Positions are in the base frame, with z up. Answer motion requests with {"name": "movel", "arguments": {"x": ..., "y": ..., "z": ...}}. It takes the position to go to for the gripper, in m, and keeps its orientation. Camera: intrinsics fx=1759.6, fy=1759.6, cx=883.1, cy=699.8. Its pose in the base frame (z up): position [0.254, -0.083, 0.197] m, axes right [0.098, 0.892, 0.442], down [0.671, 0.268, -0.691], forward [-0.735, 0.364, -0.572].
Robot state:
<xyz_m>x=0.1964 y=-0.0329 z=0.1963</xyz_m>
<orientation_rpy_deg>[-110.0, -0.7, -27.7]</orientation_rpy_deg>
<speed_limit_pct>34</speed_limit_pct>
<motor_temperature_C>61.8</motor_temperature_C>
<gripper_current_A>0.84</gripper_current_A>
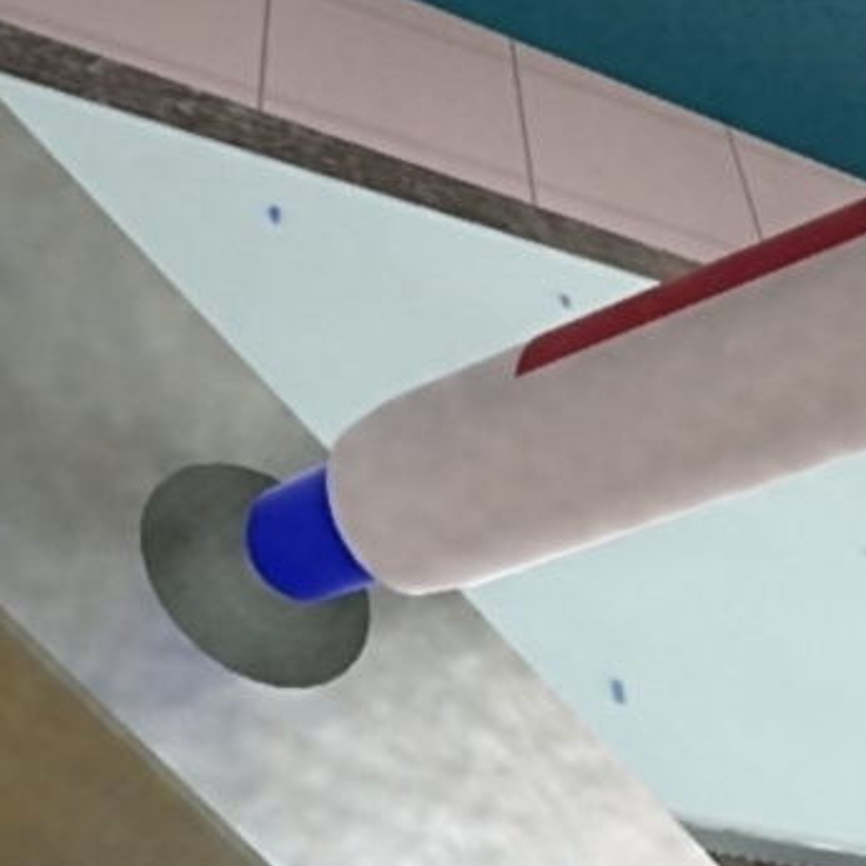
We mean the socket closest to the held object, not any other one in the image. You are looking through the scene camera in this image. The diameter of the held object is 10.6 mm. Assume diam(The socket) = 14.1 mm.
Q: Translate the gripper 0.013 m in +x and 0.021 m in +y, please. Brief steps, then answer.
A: Now at x=0.1964 y=-0.0329 z=0.1963
Move by x=0.0130 y=0.0210 z=0.0000
x: 0.1964 + 0.0130 = 0.2094
y: -0.0329 + 0.0210 = -0.0119
z: 0.1963 + 0.0000 = 0.1963
Answer: {"name": "movel", "arguments": {"x": 0.2094, "y": -0.0119, "z": 0.1963}}
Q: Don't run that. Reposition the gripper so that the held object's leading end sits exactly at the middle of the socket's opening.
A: {"name": "movel", "arguments": {"x": 0.1978, "y": -0.0338, "z": 0.1952}}
